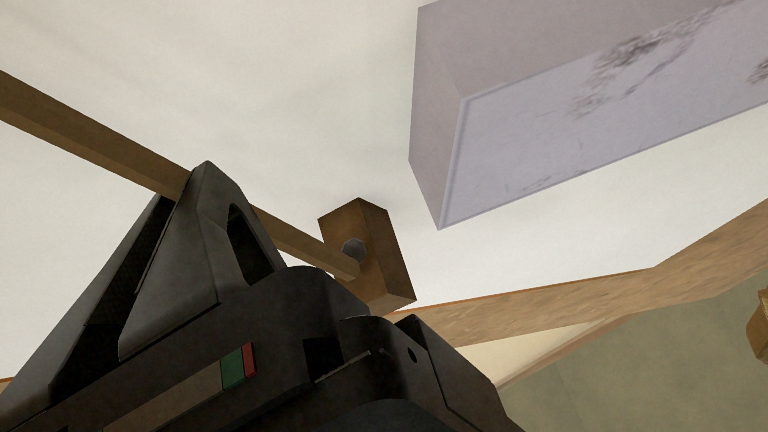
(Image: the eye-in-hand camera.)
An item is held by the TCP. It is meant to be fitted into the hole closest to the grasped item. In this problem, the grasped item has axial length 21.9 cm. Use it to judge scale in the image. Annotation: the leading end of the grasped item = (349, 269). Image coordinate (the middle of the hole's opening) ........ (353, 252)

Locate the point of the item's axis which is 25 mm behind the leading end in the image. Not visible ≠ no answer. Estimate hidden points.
(315, 252)
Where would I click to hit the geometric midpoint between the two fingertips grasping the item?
(199, 190)
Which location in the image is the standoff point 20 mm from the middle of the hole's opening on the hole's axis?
(324, 243)
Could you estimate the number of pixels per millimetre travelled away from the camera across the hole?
2.2
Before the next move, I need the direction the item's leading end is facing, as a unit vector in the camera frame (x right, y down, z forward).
[0.42, 0.30, 0.86]
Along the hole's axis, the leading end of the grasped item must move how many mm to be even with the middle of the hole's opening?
6.2 mm
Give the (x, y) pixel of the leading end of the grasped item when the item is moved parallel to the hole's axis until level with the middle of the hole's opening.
(357, 272)
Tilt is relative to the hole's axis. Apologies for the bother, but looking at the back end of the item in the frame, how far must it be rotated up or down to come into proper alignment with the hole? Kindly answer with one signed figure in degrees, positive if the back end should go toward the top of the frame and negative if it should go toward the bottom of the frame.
-5.7°
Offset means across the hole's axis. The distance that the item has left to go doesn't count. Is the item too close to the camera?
Yes.
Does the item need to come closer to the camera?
No.
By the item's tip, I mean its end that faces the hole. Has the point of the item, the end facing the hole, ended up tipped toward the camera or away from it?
Away from it
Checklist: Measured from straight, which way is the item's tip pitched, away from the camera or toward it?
The tip is pitched 1.6° away from the camera.
